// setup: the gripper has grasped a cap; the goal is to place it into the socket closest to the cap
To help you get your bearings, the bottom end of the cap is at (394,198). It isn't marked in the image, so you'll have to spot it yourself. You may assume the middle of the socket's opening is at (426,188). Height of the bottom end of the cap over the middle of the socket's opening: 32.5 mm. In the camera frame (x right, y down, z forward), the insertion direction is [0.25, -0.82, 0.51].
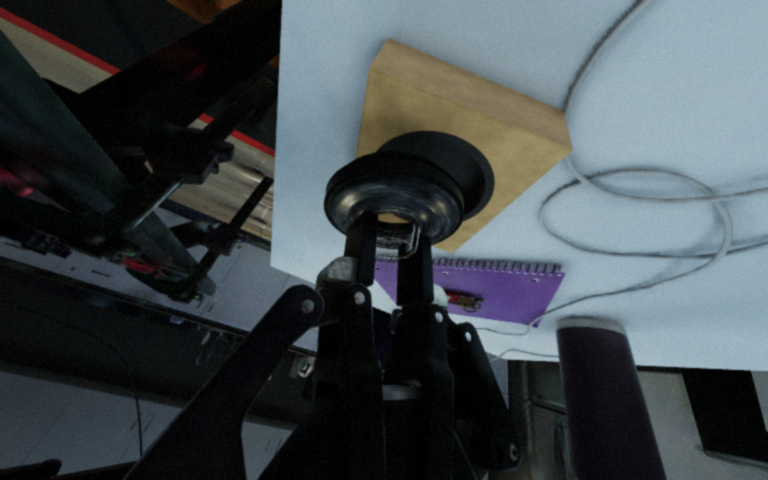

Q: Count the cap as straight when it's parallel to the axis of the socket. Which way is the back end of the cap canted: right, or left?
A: It's canted right.
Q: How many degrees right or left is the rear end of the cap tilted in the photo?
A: 10° right.
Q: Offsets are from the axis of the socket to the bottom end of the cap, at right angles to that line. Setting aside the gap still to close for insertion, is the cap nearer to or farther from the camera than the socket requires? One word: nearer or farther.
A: nearer
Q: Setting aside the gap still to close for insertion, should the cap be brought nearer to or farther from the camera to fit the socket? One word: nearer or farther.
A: farther
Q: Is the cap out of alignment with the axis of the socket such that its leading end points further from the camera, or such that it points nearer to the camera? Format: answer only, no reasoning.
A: Nearer
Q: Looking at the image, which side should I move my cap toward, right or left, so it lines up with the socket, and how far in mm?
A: Right, 18.8 mm
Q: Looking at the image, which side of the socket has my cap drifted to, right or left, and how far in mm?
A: Left, 18.8 mm
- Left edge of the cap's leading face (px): (335,191)
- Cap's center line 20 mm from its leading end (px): (391,227)
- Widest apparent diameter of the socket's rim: 111 px
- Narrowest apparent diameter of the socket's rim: 82 px
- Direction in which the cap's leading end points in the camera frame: [0.09, -0.88, 0.46]
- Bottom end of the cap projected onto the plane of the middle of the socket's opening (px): (405,162)
